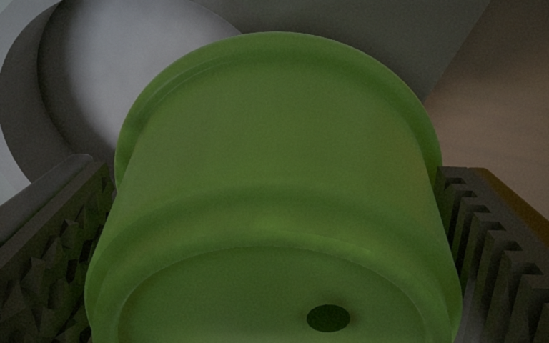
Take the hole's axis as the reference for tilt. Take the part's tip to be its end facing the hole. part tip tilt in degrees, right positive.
3.5

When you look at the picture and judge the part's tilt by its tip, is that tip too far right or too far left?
The tip is too far right.

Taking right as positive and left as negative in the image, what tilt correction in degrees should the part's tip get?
-3.5°

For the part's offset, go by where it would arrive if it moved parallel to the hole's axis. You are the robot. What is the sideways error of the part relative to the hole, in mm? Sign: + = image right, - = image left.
+23 mm

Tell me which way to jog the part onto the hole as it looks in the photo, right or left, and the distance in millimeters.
Left, 23 millimeters

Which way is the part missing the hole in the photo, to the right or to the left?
It's missing it to the right.

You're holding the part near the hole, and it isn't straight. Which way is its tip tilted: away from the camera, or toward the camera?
toward

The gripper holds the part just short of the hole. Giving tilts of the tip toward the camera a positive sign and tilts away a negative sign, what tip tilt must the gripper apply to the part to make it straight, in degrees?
-2.9°
